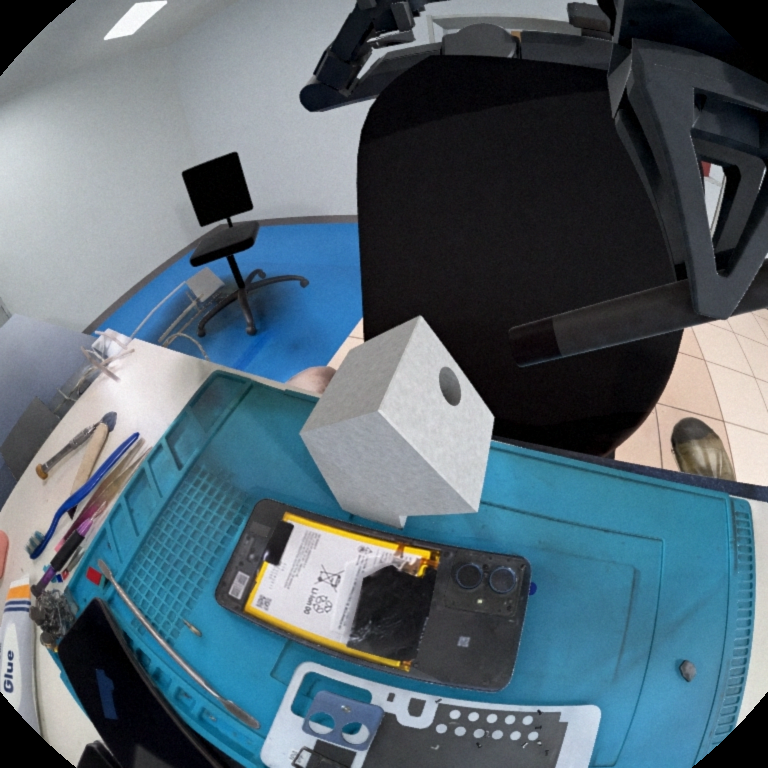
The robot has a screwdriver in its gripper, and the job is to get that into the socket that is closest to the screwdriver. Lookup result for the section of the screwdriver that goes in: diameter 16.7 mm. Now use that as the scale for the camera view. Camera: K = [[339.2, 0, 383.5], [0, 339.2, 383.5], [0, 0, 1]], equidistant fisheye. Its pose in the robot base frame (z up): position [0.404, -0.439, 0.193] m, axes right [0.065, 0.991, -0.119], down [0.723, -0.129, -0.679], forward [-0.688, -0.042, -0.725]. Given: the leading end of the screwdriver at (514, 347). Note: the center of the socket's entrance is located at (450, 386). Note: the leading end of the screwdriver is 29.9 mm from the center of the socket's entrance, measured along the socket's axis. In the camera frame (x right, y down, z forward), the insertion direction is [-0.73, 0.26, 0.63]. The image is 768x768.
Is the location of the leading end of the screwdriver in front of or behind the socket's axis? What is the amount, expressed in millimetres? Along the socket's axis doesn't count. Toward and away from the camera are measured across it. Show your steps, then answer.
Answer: Leading end at (514, 347), socket at (450, 386)
Gap along the axis ≈ 29.9 mm
Pushed straight in, it lands at (454, 368)
Its miss has a component of 9.6 px away from the viewer
Scale that way ≈ 1.06 px/mm
Offset = 9.6 / 1.06 = 9.1 mm
Answer: behind, 9.1 mm
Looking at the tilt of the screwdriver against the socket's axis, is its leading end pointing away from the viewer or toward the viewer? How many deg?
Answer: toward, 1°
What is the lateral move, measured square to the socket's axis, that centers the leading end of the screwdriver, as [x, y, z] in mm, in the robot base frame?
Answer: [10.5, -4.2, 0.3]
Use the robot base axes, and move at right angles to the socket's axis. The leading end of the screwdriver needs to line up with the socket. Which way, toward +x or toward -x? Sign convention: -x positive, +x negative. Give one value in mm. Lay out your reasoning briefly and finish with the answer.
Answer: Move toward the bottom of the picture ≈ 6.8 mm, along [0.74, 0.18, -0.65]
Move away from the viewer ≈ -9.1 mm, along [-0.61, 0.60, -0.52]
x: 6.8 × 0.74 + -9.1 × -0.61 = 10.6 mm
Answer: -10.6
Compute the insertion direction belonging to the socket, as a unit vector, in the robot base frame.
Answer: [-0.29, -0.78, -0.55]
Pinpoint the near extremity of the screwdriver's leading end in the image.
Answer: (509, 349)
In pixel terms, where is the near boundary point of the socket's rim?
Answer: (440, 389)
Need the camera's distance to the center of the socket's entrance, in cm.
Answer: 14.6 cm
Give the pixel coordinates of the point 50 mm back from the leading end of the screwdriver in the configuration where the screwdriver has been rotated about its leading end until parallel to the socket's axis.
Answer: (628, 308)
